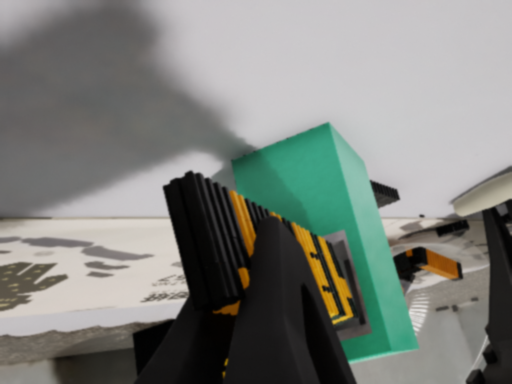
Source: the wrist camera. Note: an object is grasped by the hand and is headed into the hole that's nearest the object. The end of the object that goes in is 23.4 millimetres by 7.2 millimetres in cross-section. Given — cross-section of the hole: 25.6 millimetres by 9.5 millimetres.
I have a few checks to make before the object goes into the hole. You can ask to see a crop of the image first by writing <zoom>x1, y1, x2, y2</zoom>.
<zoom>210, 180, 410, 380</zoom>
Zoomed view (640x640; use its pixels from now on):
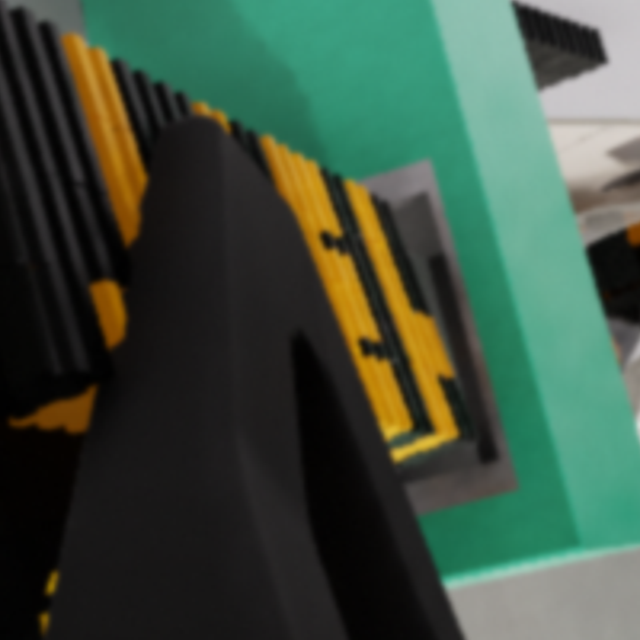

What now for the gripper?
Roll the object 7° clockwise, as seen from its tail end. Then push it straight in.

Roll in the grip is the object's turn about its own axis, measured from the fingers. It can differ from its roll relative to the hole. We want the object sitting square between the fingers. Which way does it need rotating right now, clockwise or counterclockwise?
It needs rotating clockwise, by 7°.
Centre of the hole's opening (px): [415, 335]
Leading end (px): [401, 331]
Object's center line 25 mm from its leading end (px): [303, 299]
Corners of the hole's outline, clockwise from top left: [336, 218], [428, 190], [500, 461], [401, 485]
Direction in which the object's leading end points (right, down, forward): [0.44, 0.25, 0.86]
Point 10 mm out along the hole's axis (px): [381, 325]
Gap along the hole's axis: 3.8 mm
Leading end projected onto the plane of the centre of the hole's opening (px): [413, 335]
